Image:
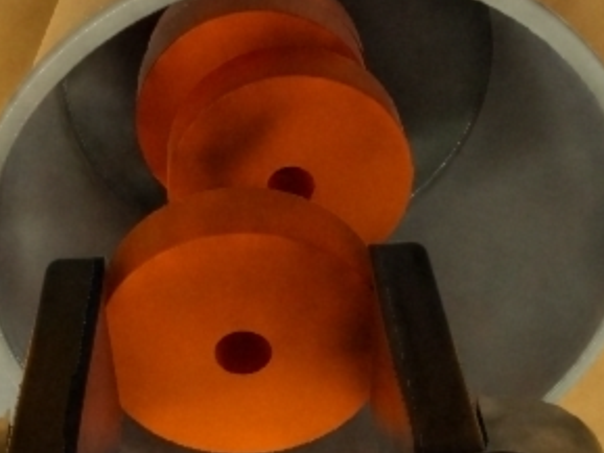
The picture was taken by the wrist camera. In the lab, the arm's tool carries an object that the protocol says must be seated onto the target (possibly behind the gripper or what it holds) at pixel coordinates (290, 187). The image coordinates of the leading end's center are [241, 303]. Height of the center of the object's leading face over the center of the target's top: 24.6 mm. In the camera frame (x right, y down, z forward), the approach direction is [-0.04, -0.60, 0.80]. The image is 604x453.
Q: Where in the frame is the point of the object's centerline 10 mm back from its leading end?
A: [243, 353]
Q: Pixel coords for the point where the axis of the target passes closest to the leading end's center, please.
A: [306, 288]
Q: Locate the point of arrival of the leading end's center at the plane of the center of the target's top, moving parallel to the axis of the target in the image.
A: [233, 201]
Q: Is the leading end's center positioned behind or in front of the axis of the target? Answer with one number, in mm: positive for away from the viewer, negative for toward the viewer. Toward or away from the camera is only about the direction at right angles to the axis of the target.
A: 1
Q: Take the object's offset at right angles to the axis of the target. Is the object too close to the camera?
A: No.
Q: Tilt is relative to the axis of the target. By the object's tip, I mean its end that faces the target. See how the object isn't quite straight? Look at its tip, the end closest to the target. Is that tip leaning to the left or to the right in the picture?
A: Right
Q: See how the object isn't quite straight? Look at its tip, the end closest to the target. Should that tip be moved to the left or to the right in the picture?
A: Left
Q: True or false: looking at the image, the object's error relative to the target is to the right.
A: False
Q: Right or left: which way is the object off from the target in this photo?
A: It's off to the left.
